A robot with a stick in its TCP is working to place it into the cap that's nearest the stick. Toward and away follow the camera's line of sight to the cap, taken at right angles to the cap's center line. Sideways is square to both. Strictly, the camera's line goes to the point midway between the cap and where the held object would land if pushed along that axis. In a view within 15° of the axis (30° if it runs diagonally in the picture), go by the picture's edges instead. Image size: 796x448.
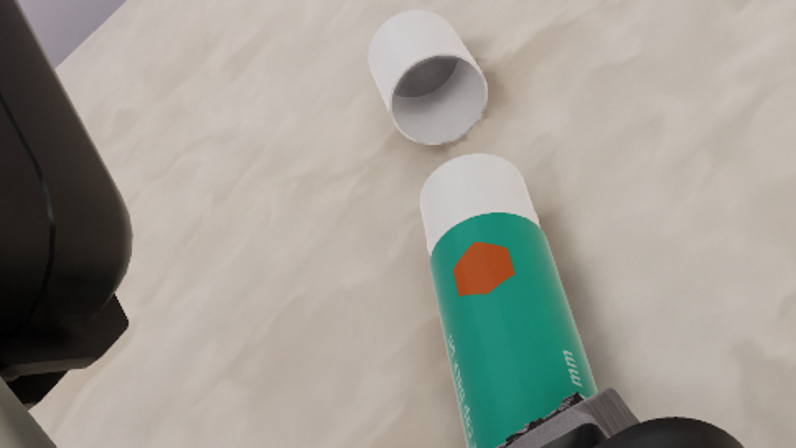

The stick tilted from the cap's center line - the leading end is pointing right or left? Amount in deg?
right, 8 deg
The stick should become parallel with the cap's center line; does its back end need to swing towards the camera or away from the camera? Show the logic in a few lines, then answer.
Leading end at (472, 195)
30 mm back along its center line: (506, 322)
If it were straight, that would be at (527, 299)
The difference has a component of 12.3 px away from the camera
At about 5.16 px/mm, that's 12.3 / 5.16 = 2.4 mm
Its back end leans asin(2.4 / 30) = 5° that way, so its leading end points towards the camera
=> towards
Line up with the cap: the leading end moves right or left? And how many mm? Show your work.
Leading end at (472, 195), cap at (438, 99)
Gap along the axis ≈ 34.4 mm
Pushed straight in, it lands at (424, 103)
Its miss has a component of 14.5 px left
Scale that way ≈ 5.26 px/mm
Offset = 14.5 / 5.26 = 2.8 mm
=> right, 2.8 mm
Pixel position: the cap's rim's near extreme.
(418, 61)
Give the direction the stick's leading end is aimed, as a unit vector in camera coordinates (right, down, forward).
[-0.15, -0.66, 0.74]
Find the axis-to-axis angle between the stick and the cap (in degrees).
9 deg
